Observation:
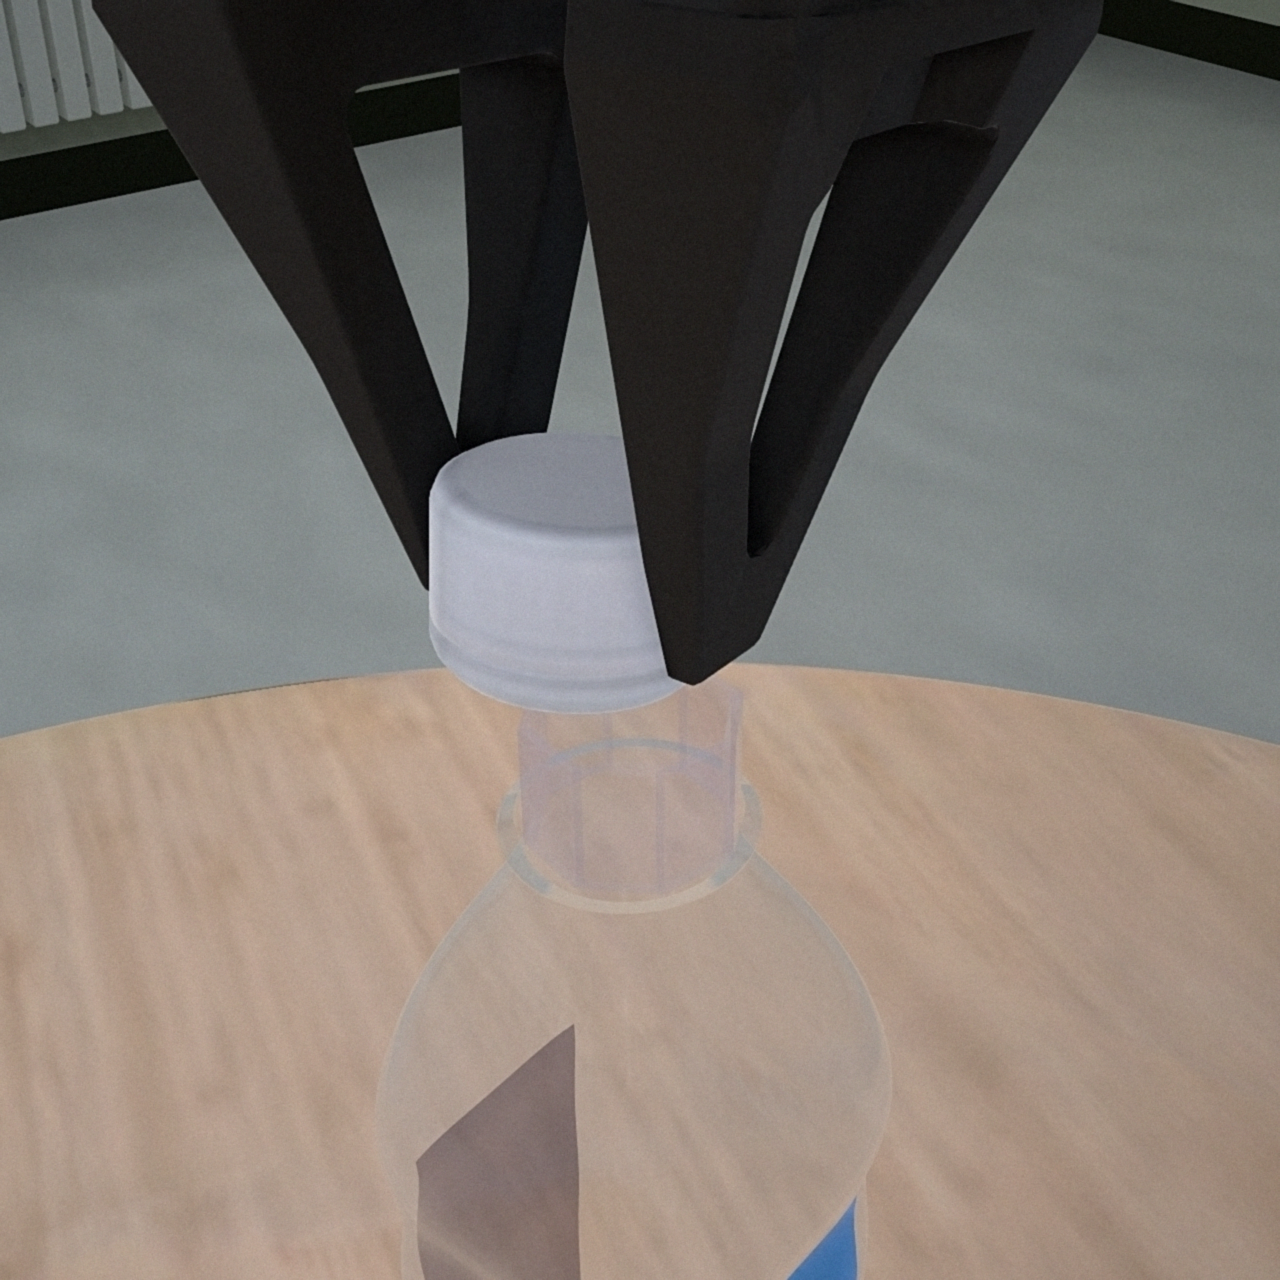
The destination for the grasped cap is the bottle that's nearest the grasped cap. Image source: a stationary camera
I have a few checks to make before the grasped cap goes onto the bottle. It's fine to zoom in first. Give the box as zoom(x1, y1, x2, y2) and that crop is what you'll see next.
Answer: zoom(210, 360, 860, 1010)
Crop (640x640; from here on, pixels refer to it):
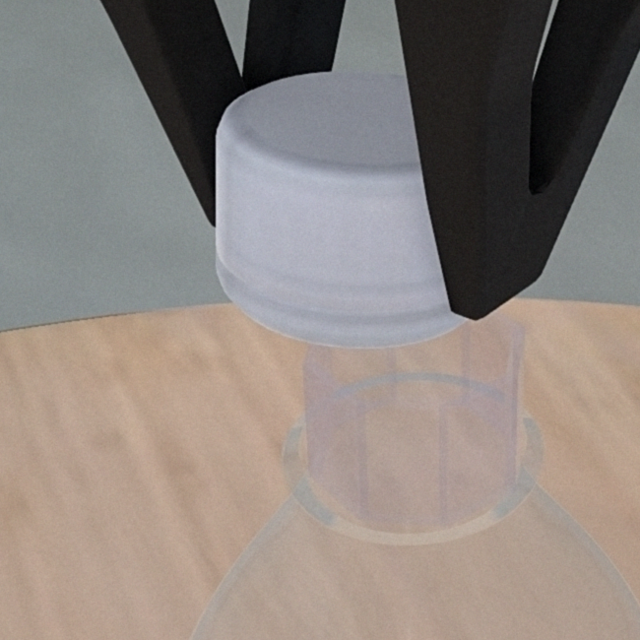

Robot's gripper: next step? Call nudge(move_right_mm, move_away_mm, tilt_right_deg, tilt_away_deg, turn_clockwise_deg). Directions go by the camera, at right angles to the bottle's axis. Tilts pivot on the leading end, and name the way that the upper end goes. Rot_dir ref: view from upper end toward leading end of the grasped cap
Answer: nudge(6.8, -1.1, -4, -5, 0)

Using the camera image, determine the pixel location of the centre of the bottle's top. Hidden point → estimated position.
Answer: (415, 345)

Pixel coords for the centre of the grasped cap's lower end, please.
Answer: (355, 288)

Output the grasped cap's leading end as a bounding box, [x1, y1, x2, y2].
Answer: [221, 231, 488, 354]

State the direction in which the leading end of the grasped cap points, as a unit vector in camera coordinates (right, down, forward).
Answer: [-0.06, 0.89, 0.45]

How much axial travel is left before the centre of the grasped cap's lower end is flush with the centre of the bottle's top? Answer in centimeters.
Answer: 0.76 cm

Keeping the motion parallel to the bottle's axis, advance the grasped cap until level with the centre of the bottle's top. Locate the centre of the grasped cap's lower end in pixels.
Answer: (357, 342)

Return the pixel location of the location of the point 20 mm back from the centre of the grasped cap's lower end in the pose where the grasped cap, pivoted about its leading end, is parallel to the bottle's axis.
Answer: (349, 137)
